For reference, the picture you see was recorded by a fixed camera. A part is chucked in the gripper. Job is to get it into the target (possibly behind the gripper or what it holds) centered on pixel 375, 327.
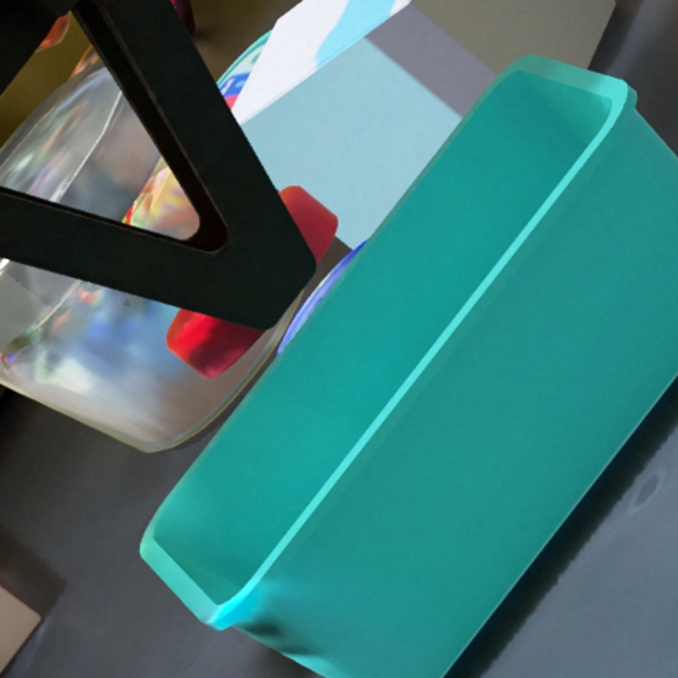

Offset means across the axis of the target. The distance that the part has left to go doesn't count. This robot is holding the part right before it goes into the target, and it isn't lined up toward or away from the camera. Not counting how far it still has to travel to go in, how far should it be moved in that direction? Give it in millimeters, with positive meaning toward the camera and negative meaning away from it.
+28.3 mm
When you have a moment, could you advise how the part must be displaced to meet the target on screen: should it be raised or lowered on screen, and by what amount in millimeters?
Raised, 6.8 mm
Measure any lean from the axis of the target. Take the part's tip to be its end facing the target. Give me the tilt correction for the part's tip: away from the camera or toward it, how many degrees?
Away from the camera, 7°
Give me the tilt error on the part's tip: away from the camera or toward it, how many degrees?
Toward the camera, 7°
